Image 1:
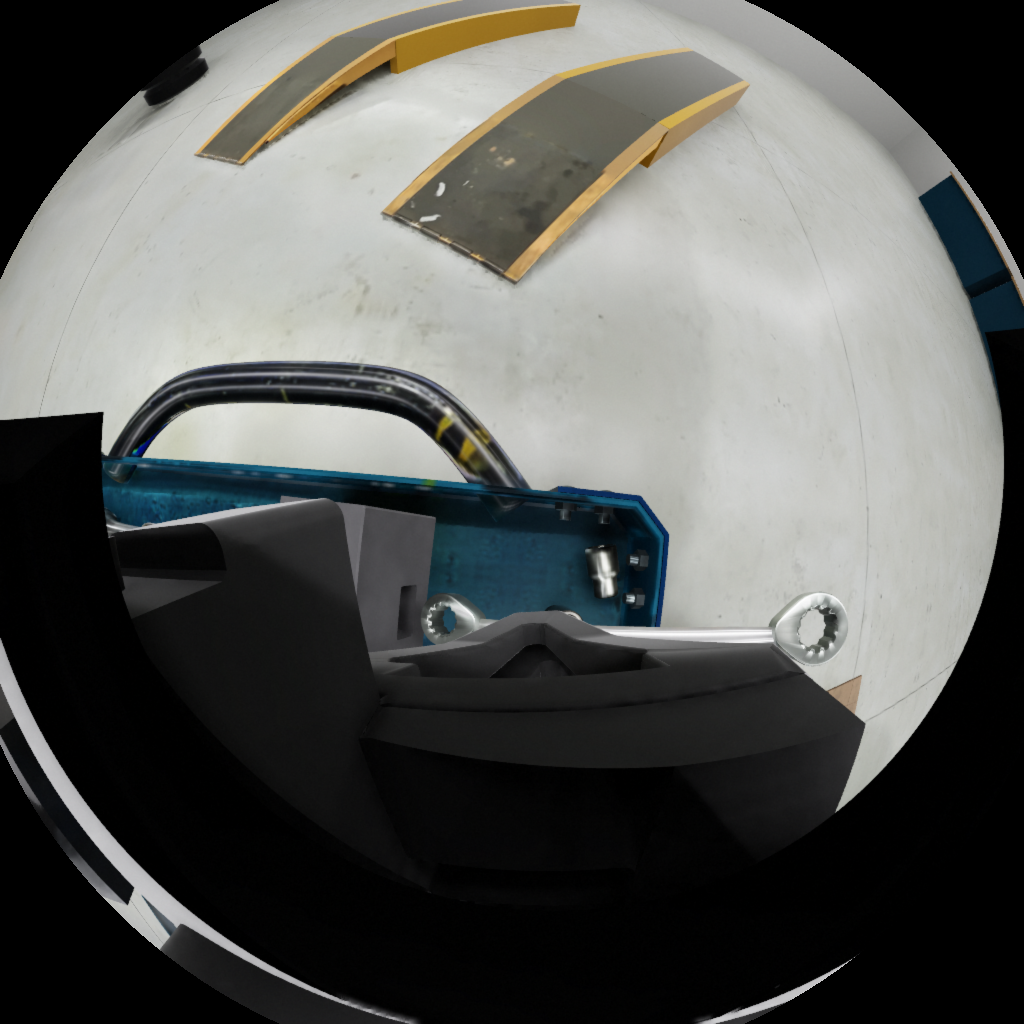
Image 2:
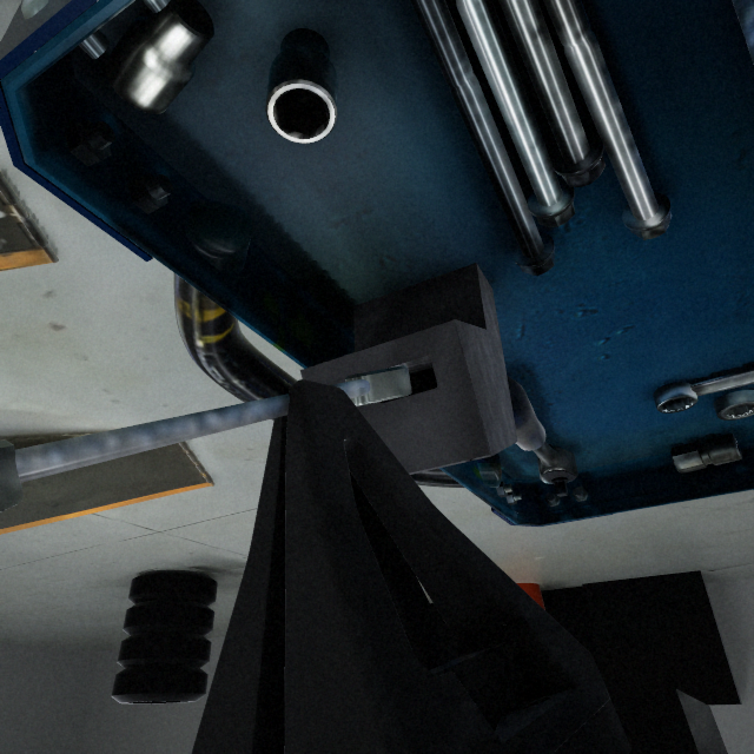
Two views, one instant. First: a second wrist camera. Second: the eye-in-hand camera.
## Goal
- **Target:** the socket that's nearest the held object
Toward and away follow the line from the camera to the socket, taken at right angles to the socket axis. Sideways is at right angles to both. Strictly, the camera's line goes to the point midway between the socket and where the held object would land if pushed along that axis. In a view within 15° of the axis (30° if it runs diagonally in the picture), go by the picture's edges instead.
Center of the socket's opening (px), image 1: (407, 612)
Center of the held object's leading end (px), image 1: (426, 617)
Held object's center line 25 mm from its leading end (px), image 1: (494, 624)
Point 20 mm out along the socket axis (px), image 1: (458, 625)
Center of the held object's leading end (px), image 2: (393, 381)
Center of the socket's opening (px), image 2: (404, 380)
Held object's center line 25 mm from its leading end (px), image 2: (345, 392)
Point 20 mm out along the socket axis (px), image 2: (377, 380)
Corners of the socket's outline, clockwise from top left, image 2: (372, 372), (429, 355), (438, 387), (380, 404)
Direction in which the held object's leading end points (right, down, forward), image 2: [0.49, -0.10, 0.86]
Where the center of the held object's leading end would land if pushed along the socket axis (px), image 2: (404, 381)
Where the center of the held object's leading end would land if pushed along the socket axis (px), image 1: (406, 611)
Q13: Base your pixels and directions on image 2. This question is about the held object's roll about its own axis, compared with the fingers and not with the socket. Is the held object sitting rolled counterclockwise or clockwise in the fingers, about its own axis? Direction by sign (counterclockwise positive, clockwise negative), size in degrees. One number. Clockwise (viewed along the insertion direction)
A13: -20
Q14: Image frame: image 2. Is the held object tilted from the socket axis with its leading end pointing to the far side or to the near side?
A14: Near side
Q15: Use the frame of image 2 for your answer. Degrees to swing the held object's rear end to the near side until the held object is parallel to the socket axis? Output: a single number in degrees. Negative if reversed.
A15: 6
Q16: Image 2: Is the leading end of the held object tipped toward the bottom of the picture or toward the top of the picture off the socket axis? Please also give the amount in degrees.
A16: 6° up
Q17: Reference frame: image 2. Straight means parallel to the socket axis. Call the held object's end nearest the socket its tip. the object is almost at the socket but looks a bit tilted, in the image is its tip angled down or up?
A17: its tip is angled up.
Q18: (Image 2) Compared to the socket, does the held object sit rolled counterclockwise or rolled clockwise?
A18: Clockwise
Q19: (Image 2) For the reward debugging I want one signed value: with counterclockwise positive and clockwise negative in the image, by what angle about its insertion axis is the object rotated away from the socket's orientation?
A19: -7°
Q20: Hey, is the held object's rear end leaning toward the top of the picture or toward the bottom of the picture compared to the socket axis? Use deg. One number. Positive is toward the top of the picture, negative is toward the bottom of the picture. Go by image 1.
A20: 6
